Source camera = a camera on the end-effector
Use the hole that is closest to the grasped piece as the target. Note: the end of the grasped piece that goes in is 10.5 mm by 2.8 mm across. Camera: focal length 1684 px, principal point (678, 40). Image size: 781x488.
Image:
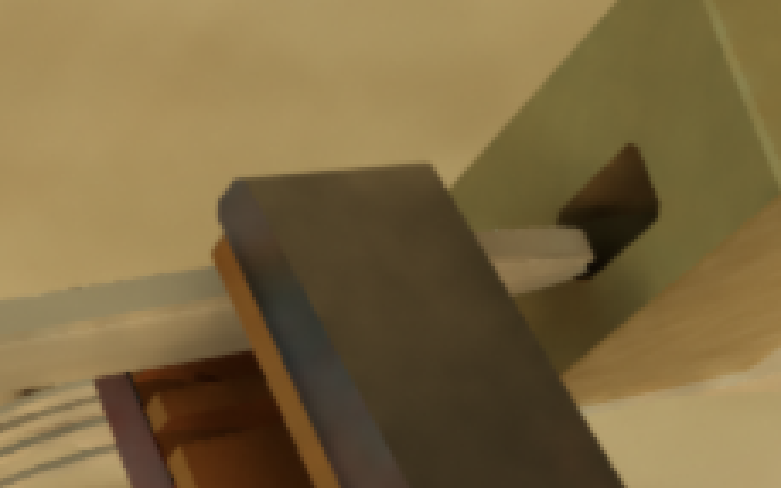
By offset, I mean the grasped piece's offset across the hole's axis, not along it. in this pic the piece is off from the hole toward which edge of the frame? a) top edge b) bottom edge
b
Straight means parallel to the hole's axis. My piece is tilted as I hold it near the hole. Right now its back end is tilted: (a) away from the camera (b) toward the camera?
b
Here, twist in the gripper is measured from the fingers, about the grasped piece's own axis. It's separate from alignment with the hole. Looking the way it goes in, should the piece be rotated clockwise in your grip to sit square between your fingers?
No
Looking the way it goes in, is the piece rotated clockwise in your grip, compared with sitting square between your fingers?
Yes
